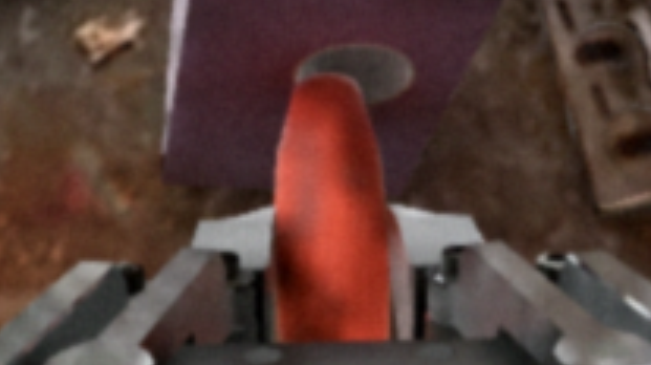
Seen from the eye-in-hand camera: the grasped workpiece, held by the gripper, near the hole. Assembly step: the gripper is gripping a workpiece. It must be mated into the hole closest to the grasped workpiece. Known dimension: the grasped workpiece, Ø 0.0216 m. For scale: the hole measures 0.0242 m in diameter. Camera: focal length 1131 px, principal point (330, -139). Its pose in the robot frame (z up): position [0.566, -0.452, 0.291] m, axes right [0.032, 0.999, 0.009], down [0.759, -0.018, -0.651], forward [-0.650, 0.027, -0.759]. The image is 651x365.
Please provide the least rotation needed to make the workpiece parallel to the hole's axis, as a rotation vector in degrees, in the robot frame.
[0, 0, 0]

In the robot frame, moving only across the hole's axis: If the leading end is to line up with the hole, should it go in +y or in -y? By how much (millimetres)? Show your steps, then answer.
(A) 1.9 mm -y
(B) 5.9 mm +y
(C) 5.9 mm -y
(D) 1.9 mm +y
Move right ≈ 5.9 mm, along [0.00, 1.00, 0.04]
Move away from the camera ≈ 0.0 mm, along [0.00, 0.04, -1.00]
y: 5.9 × 1.0 + 0.0 × 0.04 = 5.9 mm
So: B

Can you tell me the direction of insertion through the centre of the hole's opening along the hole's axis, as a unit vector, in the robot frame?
[-1.00, 0.00, 0.00]
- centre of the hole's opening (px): (353, 76)
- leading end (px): (326, 89)
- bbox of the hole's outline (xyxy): [296, 46, 411, 104]
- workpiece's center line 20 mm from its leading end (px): (329, 178)
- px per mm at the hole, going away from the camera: 2.4
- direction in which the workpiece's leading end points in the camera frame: [-0.03, -0.76, 0.65]
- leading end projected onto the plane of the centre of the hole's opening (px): (326, 77)
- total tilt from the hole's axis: 0°
